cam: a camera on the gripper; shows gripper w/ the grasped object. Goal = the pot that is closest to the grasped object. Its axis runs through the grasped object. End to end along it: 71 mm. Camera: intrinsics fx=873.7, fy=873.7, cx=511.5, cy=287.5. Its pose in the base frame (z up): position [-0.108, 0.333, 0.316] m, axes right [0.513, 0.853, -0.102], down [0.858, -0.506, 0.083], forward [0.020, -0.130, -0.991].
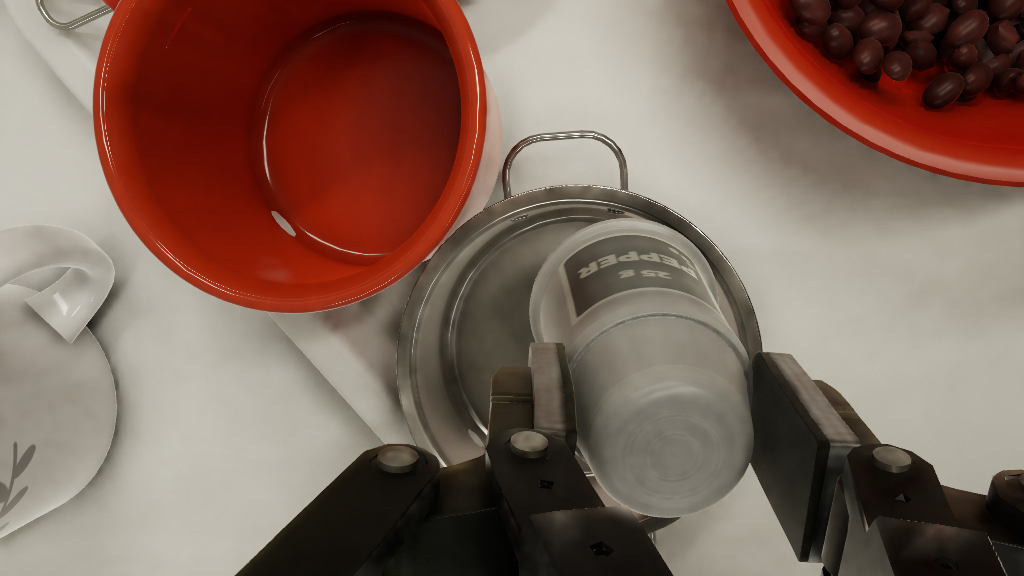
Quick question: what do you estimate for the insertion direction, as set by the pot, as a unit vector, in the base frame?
[0.00, 0.00, -1.00]

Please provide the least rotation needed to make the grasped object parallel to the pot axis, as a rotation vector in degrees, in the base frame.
[-3, -16, 0]

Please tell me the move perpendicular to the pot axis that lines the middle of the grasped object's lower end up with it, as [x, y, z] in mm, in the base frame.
[9.6, -19.7, 0.0]

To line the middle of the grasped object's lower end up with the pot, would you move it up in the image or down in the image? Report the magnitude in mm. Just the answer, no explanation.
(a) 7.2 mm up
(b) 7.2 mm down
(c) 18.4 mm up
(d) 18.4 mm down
d

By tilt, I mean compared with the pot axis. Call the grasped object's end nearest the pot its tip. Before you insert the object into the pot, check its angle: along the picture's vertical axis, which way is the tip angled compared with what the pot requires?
Up

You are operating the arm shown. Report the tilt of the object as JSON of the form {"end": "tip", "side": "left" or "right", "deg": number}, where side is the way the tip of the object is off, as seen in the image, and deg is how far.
{"end": "tip", "side": "left", "deg": 6}

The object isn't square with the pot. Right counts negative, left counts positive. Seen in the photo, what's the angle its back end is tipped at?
-6°

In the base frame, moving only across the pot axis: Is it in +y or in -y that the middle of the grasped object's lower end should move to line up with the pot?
-y
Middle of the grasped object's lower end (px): [622, 307]
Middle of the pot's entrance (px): [576, 368]
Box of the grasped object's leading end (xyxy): [529, 216, 716, 391]
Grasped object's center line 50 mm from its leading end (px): [654, 399]
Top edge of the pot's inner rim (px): [577, 198]
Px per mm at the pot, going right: 3.7
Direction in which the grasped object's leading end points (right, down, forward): [-0.01, -0.34, 0.94]
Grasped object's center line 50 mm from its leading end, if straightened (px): [629, 334]
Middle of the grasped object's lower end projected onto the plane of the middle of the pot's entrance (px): [621, 301]
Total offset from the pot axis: 21.9 mm
